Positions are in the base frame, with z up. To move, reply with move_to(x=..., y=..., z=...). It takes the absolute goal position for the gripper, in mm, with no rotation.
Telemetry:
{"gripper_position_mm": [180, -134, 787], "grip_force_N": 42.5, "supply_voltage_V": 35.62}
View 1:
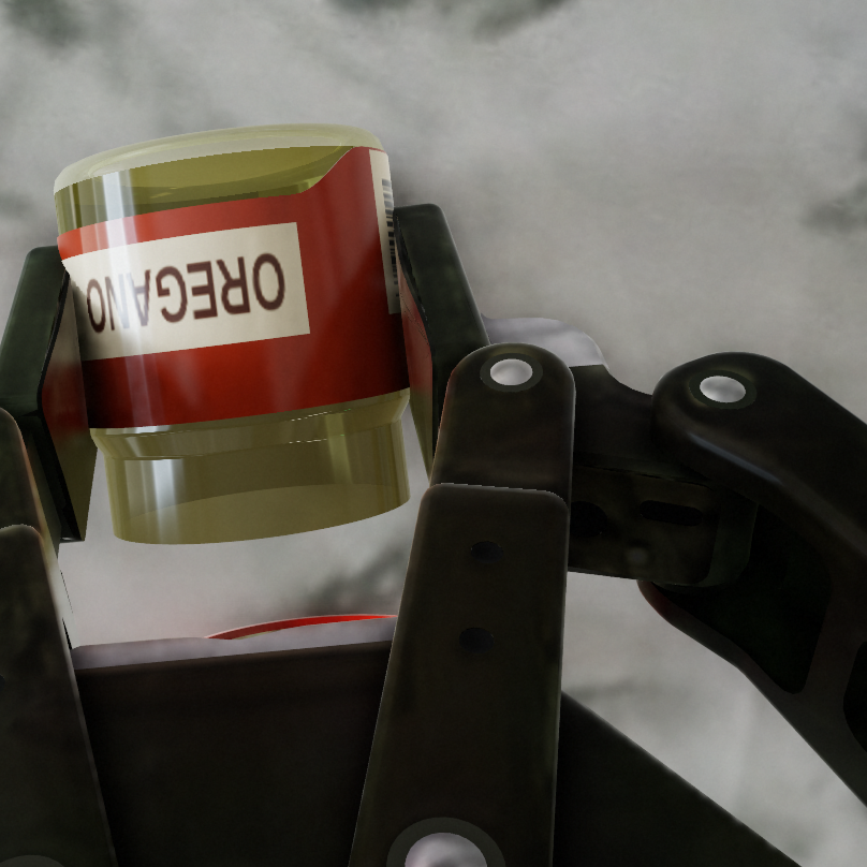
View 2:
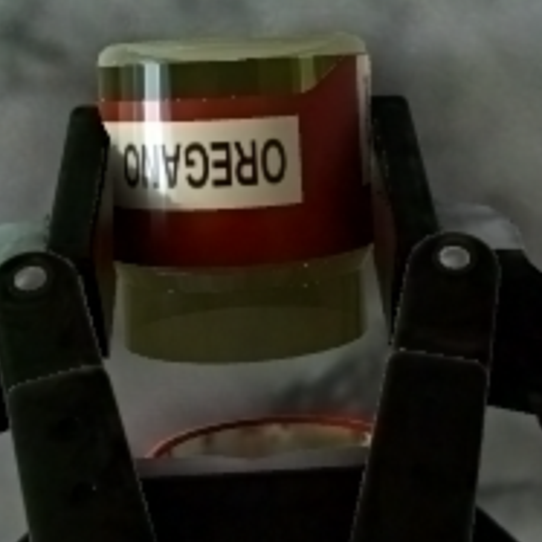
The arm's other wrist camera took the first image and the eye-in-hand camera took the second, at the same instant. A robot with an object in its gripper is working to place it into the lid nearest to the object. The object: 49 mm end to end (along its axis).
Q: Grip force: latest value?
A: 42.5 N
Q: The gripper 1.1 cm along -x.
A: move_to(x=169, y=-134, z=787)
